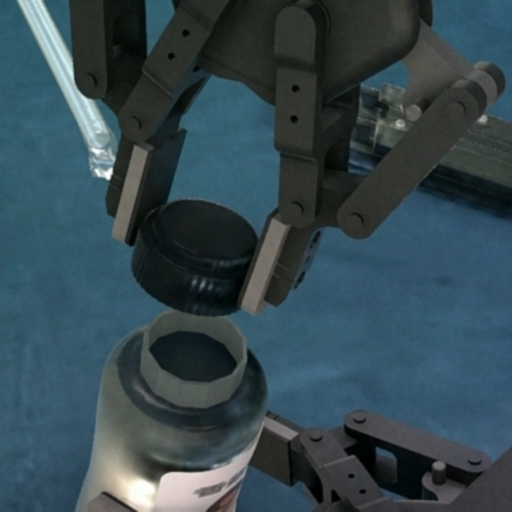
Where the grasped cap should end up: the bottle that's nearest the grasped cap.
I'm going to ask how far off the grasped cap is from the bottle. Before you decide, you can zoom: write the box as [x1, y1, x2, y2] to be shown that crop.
[30, 150, 320, 440]
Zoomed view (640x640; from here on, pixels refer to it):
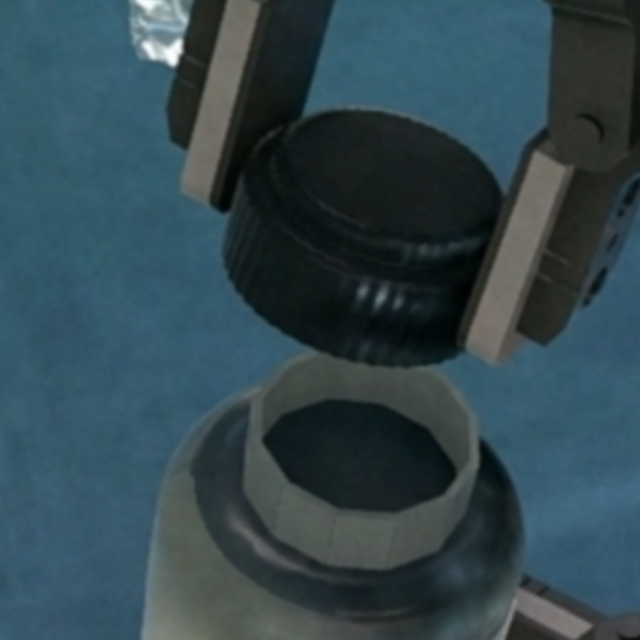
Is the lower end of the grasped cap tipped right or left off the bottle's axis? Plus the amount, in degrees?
Left, 4°
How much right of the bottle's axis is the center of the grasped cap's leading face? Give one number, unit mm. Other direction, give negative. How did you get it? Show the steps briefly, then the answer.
Lower end at (357, 280), bottle at (365, 428)
Gap along the axis ≈ 27.4 mm
Pushed straight on, it lands at (331, 400)
Its miss has a component of 39.1 px left
Scale that way ≈ 6.52 px/mm
Offset = 39.1 / 6.52 = 6.0 mm
Answer: -6.0
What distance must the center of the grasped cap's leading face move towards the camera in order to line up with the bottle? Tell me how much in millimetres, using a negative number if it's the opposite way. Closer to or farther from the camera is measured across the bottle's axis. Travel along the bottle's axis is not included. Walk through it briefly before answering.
Lower end at (357, 280), bottle at (365, 428)
Gap along the axis ≈ 27.4 mm
Pushed straight on, it lands at (331, 400)
Its miss has a component of 19.9 px farther from the camera
Scale that way ≈ 4.9 px/mm
Offset = 19.9 / 4.9 = 4.1 mm
Answer: 4.1
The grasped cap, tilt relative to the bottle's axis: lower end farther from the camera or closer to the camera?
Closer
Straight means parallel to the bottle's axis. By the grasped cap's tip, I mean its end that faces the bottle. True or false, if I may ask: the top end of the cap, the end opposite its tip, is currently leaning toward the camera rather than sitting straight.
False
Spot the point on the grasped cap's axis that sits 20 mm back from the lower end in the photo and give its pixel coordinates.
(391, 170)
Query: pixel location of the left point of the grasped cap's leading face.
(221, 241)
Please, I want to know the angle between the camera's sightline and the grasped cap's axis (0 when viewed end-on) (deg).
55°
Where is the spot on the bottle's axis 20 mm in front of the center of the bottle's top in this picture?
(385, 341)
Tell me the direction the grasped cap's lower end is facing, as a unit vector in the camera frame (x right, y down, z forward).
[-0.27, 0.79, 0.55]
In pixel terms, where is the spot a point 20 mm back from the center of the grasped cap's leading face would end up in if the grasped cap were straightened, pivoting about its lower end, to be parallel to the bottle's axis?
(378, 184)
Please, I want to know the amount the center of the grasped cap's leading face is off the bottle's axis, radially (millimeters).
7.2 mm
